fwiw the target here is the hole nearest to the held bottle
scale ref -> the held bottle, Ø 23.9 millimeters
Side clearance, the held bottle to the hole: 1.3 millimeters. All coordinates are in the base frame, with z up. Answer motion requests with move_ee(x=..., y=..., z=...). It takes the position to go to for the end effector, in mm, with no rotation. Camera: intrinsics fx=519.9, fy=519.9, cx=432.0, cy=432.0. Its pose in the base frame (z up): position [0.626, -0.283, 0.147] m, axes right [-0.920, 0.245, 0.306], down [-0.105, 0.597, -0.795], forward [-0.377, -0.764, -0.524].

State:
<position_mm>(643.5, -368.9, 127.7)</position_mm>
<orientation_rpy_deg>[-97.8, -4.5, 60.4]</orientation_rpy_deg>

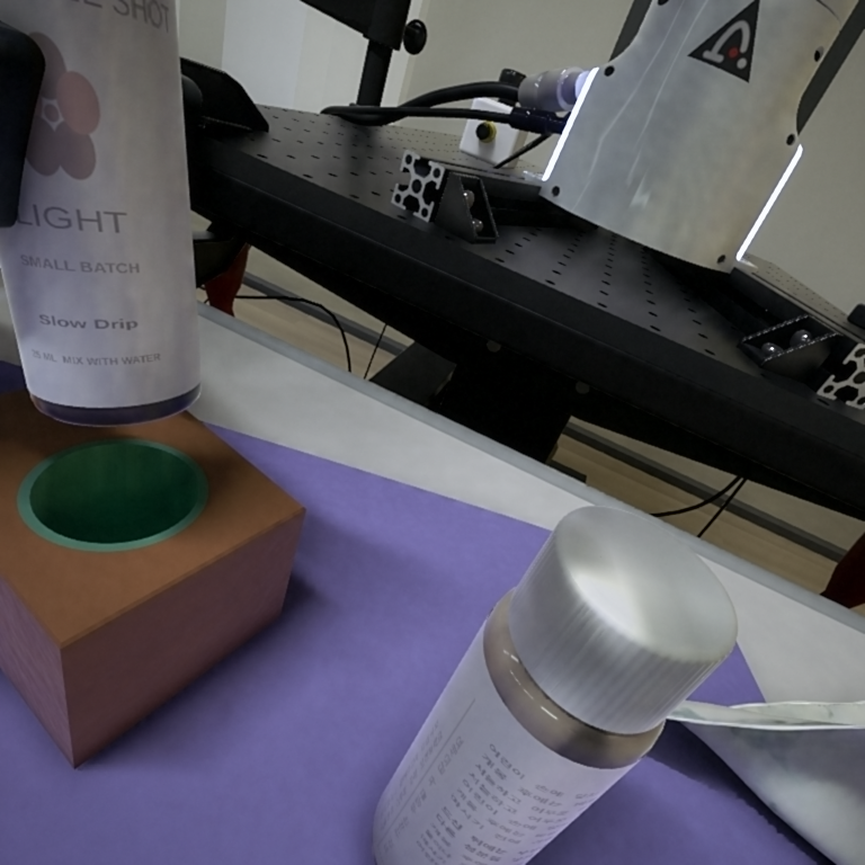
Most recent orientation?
[-97.8, -4.5, 60.4]
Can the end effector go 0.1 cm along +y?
move_ee(x=643.5, y=-367.9, z=127.7)
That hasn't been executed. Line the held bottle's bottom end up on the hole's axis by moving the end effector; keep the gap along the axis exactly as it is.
move_ee(x=644.1, y=-369.1, z=127.7)
